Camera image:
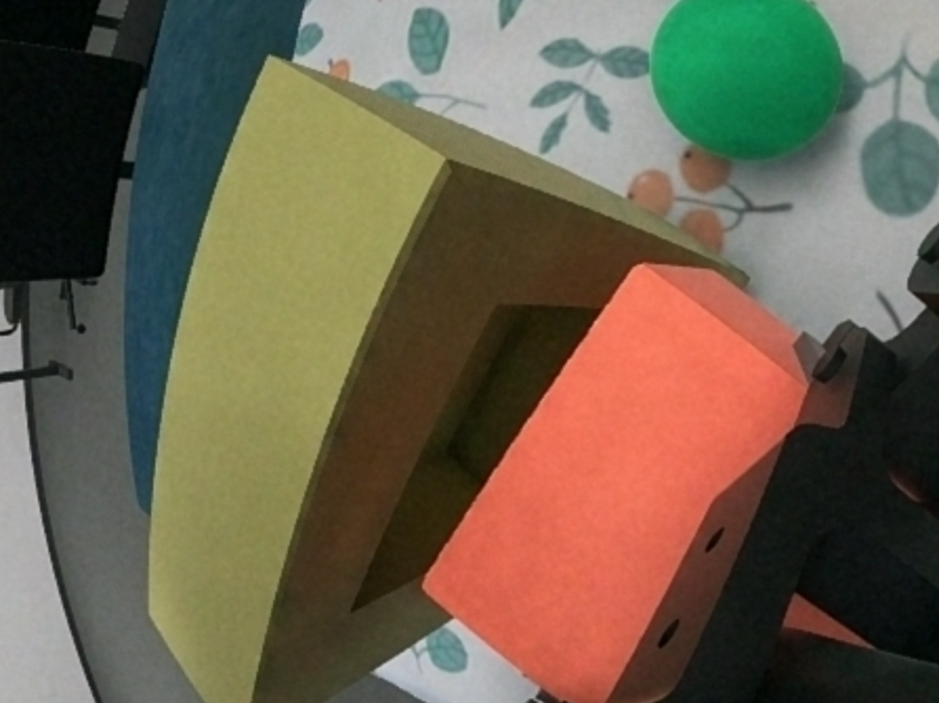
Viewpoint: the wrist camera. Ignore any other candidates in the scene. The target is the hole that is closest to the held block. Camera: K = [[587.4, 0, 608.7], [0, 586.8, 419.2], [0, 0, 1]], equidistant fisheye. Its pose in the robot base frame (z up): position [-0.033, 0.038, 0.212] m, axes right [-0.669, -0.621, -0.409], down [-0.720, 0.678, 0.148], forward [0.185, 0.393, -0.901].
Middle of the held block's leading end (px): (582, 405)
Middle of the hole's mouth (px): (513, 450)
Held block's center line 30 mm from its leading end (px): (696, 498)
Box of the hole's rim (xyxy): [348, 303, 658, 614]
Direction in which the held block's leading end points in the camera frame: [-0.77, -0.63, 0.10]
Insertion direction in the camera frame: [-0.75, -0.61, 0.24]
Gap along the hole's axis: 6 mm
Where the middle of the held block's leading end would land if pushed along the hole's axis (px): (558, 386)
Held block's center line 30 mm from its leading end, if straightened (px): (696, 498)

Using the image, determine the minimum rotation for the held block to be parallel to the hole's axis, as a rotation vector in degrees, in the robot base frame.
[-1, 8, 3]

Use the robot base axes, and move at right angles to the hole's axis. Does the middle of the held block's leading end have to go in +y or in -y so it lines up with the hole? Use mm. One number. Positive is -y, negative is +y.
-16

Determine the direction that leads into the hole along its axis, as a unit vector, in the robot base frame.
[0.99, 0.15, 0.00]

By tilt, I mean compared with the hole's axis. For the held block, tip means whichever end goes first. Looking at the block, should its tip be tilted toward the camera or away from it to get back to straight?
away

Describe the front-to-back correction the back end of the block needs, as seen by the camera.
Leaning toward the camera
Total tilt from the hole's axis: 8°
